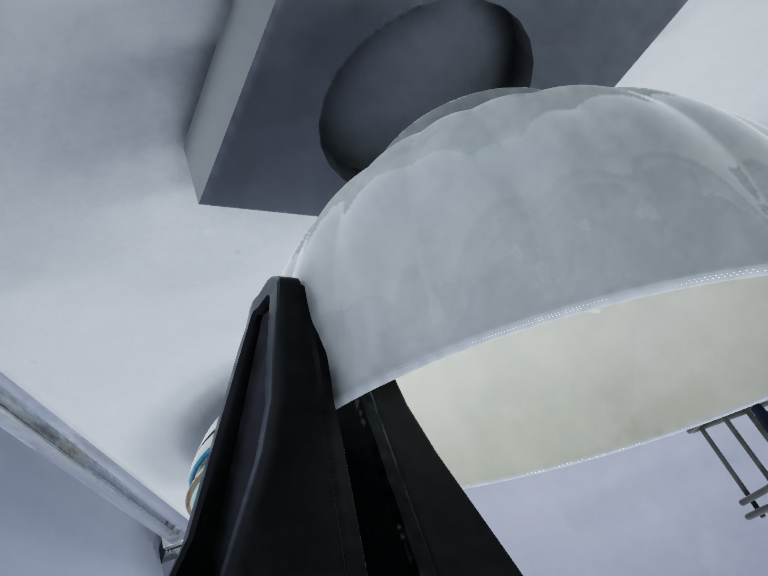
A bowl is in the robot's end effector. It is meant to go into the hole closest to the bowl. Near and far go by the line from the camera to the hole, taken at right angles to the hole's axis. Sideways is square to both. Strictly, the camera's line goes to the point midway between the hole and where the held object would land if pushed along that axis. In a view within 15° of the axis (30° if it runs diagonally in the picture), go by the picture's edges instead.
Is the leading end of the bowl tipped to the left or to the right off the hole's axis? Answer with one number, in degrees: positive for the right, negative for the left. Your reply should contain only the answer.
10
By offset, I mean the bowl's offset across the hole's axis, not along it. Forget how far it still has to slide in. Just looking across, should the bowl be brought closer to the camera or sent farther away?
farther away
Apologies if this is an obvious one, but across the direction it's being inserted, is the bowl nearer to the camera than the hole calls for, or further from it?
nearer
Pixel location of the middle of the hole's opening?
[428, 109]
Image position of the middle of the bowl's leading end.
[477, 170]
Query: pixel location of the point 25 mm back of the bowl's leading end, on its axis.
[506, 253]
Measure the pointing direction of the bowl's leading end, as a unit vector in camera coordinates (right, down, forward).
[-0.20, -0.86, 0.47]
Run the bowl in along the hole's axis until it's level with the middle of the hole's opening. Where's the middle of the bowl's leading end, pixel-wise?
[414, 71]
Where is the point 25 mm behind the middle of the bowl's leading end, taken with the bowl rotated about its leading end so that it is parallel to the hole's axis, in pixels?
[524, 244]
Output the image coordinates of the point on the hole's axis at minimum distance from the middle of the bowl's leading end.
[488, 205]
